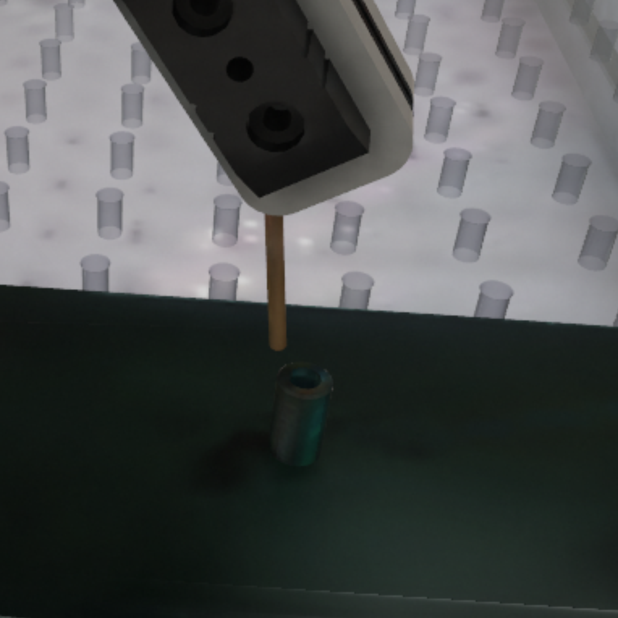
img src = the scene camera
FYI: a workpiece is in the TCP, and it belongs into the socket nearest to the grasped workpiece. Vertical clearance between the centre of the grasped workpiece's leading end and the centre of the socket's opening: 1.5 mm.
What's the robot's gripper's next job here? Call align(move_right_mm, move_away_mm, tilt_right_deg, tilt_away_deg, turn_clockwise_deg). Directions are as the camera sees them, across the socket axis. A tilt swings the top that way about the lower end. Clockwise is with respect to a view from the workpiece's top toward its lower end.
align(4.4, -4.4, 7, 0, 0)
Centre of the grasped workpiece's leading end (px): (278, 346)
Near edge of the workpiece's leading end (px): (277, 351)
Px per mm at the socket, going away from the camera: 4.6
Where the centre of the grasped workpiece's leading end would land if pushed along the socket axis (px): (277, 353)
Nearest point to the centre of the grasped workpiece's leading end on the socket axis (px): (306, 370)
